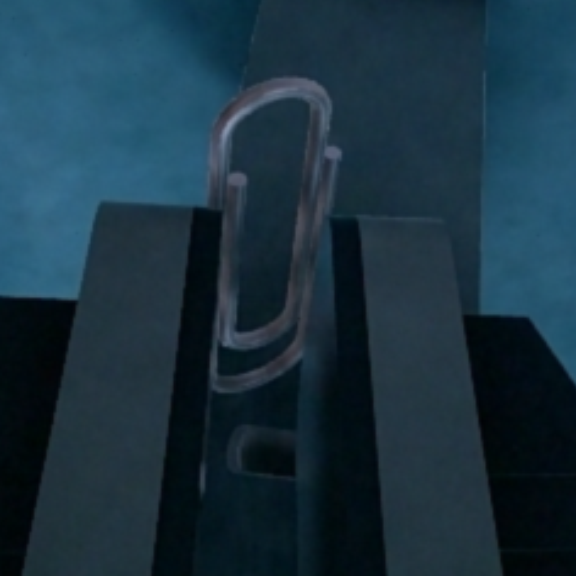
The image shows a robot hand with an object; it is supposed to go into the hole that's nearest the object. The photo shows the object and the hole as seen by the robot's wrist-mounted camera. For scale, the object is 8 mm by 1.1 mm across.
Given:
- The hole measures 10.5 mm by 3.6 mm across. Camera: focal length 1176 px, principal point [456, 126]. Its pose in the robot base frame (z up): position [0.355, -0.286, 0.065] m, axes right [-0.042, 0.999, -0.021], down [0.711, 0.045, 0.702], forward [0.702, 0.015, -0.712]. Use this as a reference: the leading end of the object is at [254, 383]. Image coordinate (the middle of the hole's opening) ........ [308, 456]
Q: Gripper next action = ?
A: Turn the object 32 deg clockwise, as seen from its back end. Shift the object 5 mm right. Then slide it straight in.
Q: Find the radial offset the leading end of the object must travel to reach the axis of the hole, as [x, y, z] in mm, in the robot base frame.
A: [0.6, 4.5, -0.3]
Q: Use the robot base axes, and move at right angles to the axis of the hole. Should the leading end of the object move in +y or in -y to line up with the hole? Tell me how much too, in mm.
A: 4 mm +y
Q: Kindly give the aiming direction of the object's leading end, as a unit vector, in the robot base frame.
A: [0.99, -0.13, 0.01]
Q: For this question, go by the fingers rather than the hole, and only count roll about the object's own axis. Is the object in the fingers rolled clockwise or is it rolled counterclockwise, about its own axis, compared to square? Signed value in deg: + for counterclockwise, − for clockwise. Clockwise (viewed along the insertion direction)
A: 25
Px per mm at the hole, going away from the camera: 12.2
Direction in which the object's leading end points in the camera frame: [-0.17, 0.71, 0.68]
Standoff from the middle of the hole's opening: 10 mm
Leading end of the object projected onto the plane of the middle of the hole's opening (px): [246, 454]
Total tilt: 1 deg
